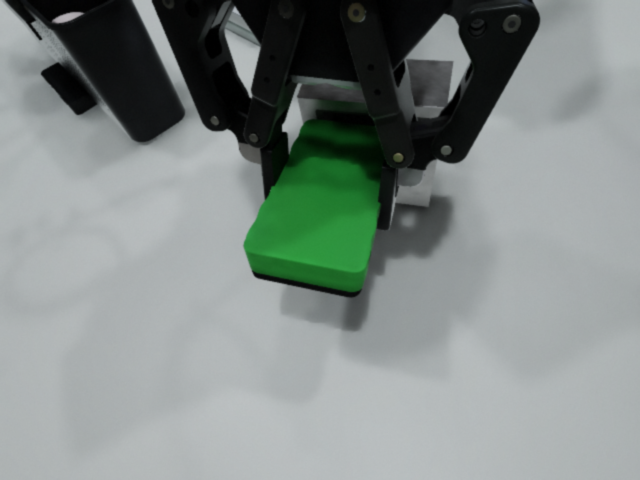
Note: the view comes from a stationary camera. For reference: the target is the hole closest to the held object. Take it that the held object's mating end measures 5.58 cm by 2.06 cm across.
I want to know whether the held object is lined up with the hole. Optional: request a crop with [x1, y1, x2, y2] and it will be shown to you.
[250, 100, 520, 370]
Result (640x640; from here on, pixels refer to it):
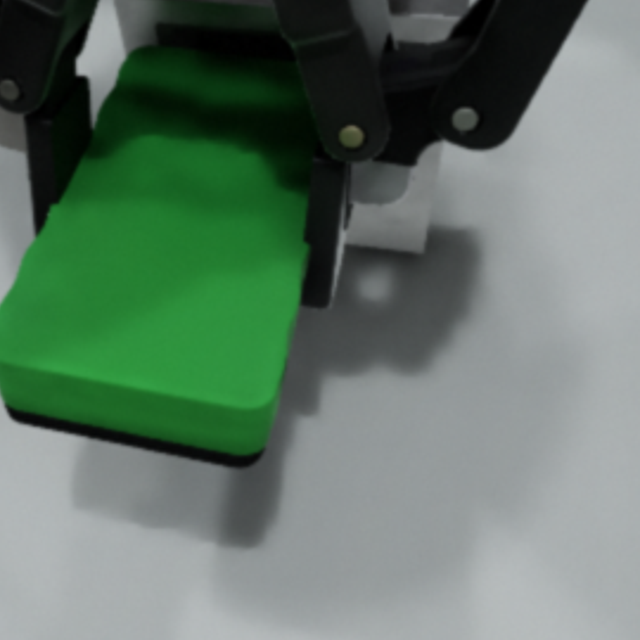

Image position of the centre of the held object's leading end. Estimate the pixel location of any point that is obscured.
[240, 87]

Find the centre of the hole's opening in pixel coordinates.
[288, 71]

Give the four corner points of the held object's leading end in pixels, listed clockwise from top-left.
[142, 40], [343, 64], [335, 132], [147, 108]

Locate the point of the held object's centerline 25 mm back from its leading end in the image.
[217, 150]

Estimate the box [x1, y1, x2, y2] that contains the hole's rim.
[171, 30, 410, 111]

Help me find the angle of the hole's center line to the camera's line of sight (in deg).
47

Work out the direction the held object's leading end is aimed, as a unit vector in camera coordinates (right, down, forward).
[0.27, -0.75, 0.60]

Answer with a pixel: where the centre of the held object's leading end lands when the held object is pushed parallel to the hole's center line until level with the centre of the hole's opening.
[242, 78]

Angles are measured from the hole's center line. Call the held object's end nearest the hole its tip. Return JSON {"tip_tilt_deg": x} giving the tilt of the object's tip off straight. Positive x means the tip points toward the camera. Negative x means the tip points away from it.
{"tip_tilt_deg": -11}

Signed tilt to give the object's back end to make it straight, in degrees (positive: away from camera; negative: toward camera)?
+11°

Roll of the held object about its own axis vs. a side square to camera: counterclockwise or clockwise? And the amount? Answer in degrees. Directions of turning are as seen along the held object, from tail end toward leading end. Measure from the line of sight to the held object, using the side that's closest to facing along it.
16° counterclockwise

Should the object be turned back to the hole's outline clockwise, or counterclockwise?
counterclockwise

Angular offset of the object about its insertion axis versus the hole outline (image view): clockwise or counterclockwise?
clockwise

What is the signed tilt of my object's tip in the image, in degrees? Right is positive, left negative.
3°

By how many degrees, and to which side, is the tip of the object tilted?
3° to the right

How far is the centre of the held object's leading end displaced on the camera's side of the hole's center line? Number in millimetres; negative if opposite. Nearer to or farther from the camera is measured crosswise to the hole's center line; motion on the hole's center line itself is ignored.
-6.2

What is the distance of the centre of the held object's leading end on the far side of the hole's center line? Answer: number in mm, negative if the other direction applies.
6.2
